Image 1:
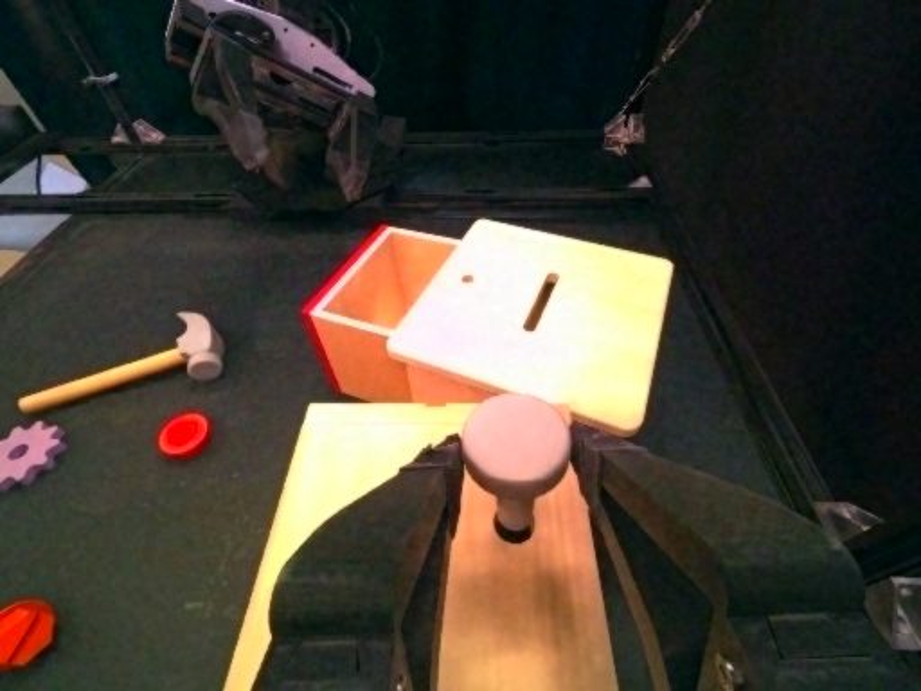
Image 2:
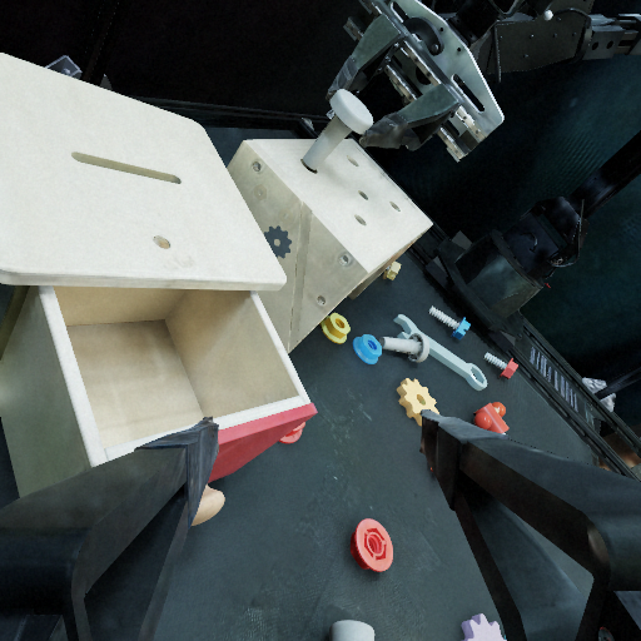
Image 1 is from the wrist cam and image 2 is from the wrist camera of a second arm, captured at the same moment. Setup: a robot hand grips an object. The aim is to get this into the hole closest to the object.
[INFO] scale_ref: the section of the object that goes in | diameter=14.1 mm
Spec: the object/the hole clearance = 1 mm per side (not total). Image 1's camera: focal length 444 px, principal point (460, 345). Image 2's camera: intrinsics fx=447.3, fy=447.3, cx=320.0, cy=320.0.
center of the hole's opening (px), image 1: (514, 522)
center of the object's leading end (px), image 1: (514, 513)
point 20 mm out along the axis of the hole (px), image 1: (517, 501)
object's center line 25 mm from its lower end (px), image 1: (515, 482)
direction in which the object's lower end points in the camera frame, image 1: [0.08, 0.71, 0.70]
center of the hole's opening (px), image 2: (309, 166)
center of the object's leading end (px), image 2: (309, 163)
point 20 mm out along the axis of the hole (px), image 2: (324, 145)
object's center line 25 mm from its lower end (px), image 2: (329, 139)
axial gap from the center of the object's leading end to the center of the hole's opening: 2.6 mm
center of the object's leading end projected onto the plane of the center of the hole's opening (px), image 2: (307, 166)
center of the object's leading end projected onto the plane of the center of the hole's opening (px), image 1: (514, 516)
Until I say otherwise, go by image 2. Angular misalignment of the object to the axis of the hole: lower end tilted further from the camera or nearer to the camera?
further
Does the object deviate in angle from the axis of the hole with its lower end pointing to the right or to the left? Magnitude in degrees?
left, 2.0 deg
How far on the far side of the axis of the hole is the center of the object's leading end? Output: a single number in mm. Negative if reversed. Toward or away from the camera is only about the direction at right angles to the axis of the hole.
-2.1
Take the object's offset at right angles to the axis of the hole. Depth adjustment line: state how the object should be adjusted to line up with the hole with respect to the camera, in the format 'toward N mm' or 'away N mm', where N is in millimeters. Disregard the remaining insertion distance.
away 2.1 mm
